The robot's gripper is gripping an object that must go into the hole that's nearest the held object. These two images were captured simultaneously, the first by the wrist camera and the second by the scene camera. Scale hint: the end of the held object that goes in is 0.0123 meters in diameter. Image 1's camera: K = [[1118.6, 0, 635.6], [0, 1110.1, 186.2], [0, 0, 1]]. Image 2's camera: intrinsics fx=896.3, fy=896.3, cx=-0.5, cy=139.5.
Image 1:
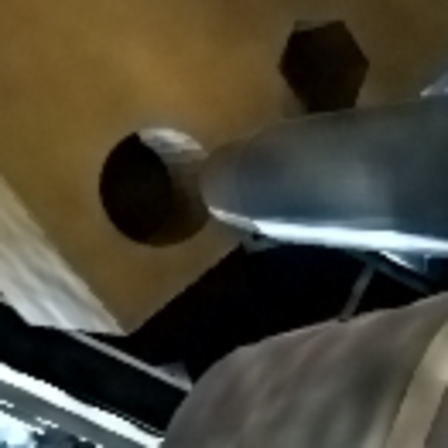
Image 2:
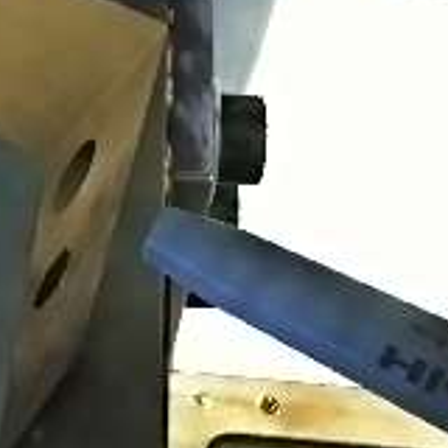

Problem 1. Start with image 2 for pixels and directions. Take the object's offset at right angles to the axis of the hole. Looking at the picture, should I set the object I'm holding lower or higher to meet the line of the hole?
higher
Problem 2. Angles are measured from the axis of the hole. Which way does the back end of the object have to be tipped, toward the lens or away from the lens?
Away from the lens
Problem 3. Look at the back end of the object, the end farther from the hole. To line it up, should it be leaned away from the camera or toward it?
Away
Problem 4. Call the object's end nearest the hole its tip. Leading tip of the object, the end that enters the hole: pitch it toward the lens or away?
Toward the lens
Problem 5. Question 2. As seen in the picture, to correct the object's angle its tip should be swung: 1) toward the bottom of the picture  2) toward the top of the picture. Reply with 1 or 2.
2
